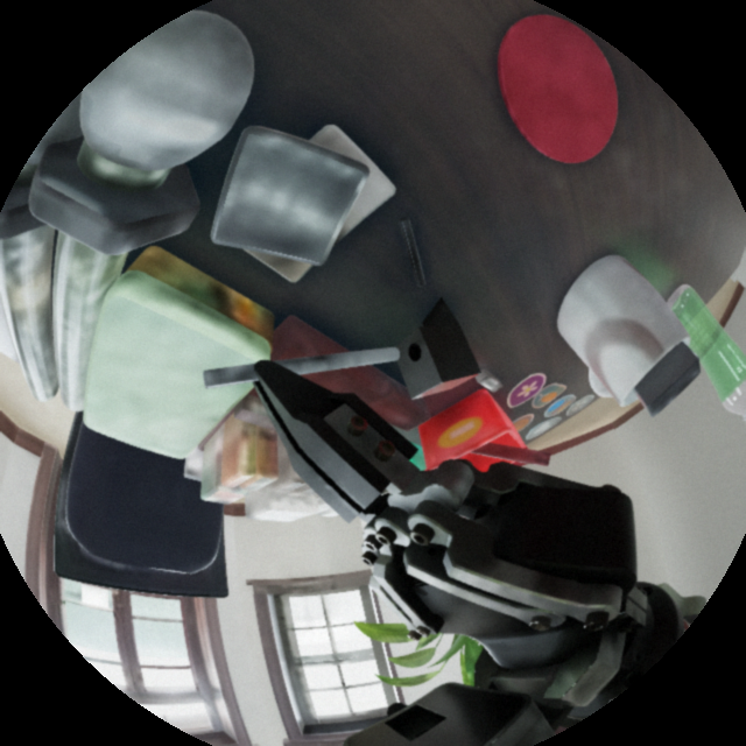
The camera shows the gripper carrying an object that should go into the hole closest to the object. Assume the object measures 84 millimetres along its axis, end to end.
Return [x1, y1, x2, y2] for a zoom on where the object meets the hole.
[310, 300, 430, 420]
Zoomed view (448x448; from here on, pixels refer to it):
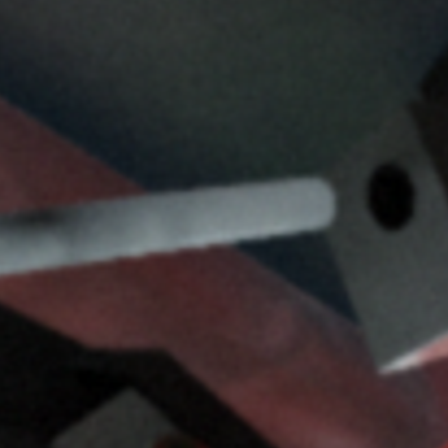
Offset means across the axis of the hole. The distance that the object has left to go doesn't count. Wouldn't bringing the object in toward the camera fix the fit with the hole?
Yes
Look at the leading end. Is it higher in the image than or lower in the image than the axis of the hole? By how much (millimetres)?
higher, 0.4 mm
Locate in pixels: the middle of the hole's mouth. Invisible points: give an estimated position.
(390, 197)
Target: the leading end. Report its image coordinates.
(321, 202)
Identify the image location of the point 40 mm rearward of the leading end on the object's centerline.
(31, 239)
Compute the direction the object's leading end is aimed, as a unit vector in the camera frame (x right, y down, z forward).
[0.81, -0.13, 0.58]
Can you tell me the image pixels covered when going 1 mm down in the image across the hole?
7.8
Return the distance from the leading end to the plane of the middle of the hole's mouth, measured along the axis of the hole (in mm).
8.4 mm
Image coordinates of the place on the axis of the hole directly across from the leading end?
(341, 203)
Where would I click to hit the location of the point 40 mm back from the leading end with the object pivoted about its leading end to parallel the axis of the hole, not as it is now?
(29, 239)
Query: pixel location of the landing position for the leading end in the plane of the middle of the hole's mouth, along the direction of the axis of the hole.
(370, 196)
